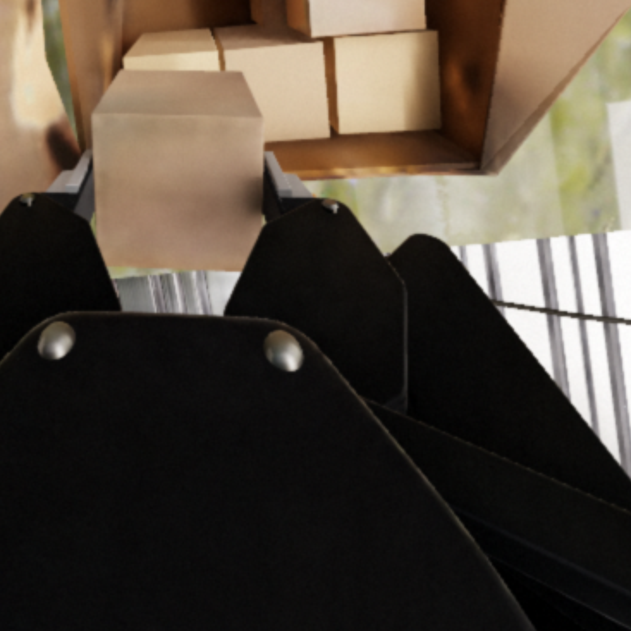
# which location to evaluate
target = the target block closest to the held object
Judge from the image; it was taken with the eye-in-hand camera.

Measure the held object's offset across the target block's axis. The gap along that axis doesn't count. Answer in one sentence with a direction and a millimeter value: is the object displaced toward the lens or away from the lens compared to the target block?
It is displaced 2.3 mm toward the lens.
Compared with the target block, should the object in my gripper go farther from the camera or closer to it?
It should go farther from the camera.
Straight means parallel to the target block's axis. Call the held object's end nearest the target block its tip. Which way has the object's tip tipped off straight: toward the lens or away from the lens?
Toward the lens, by 4°.
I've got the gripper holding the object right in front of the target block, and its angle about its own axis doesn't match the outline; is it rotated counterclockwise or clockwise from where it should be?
It's rotated 4° clockwise from where it should be.
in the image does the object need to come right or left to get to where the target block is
left
